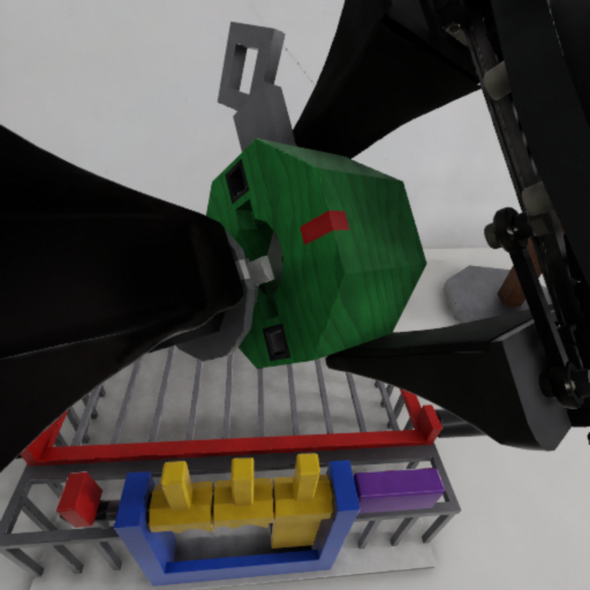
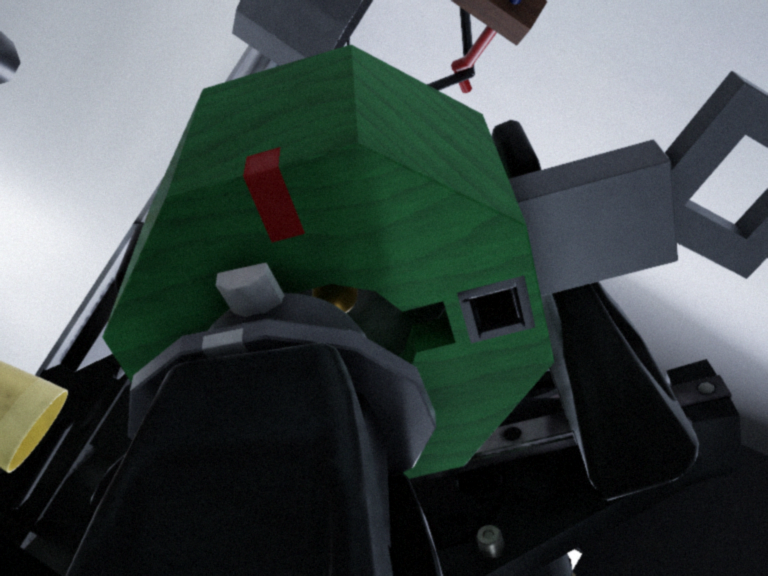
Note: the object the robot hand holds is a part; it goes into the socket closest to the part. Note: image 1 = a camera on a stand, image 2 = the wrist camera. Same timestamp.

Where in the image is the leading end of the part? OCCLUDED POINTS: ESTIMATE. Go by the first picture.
[233, 283]
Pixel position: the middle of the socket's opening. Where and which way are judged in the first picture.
[256, 260]
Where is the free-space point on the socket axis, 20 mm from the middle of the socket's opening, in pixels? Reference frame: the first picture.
[197, 264]
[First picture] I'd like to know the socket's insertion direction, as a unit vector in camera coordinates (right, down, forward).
[0.73, -0.13, 0.67]
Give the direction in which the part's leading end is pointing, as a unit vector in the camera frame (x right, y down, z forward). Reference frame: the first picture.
[0.57, -0.15, 0.81]
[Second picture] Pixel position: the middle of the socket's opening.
[336, 351]
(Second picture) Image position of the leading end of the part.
[288, 339]
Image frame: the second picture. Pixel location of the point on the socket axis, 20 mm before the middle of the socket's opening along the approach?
[337, 445]
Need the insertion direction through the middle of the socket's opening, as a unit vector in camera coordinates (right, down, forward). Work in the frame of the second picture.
[-0.05, -0.58, 0.81]
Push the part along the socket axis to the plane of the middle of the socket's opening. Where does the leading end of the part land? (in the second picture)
[289, 319]
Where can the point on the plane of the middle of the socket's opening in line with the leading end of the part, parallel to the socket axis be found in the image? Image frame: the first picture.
[245, 282]
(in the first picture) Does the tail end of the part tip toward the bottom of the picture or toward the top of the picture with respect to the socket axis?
down
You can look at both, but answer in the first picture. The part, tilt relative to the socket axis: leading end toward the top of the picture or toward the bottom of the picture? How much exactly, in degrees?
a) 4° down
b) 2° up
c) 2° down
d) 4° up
b
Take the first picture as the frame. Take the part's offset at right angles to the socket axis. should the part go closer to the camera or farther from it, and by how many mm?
closer to the camera, 6.9 mm
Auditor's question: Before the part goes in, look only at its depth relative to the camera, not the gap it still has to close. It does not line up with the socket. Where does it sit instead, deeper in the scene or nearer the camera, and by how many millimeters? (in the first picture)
Deeper in the scene, 6.9 mm
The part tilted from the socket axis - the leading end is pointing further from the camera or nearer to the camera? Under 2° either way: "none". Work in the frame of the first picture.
further
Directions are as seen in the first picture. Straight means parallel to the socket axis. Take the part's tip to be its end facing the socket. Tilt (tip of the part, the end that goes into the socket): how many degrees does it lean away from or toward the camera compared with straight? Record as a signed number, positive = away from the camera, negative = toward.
12°
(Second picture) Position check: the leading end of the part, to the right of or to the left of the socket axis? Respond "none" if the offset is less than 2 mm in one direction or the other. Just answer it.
left
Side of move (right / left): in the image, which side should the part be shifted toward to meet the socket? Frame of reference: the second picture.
Right
